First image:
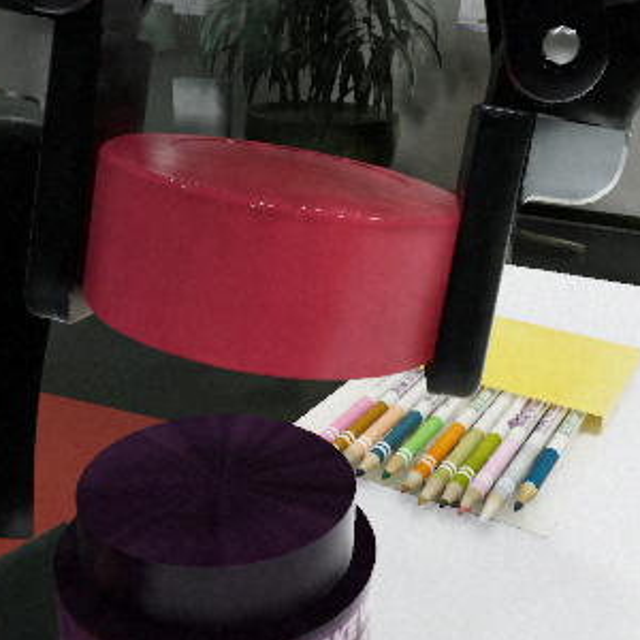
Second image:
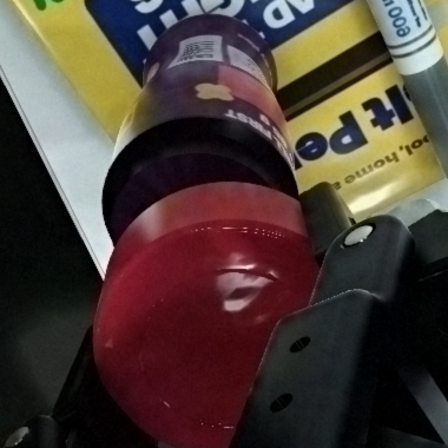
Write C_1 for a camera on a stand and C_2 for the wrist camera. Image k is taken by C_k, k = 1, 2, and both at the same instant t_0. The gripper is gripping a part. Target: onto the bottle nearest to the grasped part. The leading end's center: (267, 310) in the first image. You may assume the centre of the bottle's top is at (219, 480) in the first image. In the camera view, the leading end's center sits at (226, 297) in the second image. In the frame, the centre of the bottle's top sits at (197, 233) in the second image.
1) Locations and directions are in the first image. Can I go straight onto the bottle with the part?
No. Tilt the part's rear end 8° left and 4° toward the camera, pivoting on its leading end. Move the part 6.9 mm left and 3.0 mm away from the camera. Then guide it straight on.
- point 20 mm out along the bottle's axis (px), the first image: (218, 362)
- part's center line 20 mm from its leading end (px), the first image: (290, 170)
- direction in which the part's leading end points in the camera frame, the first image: [-0.19, 0.94, 0.27]
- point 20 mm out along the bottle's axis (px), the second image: (194, 282)
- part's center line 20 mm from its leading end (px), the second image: (230, 350)
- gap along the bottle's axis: 29.3 mm
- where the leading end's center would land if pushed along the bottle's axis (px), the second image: (227, 223)
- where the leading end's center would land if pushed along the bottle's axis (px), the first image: (264, 490)
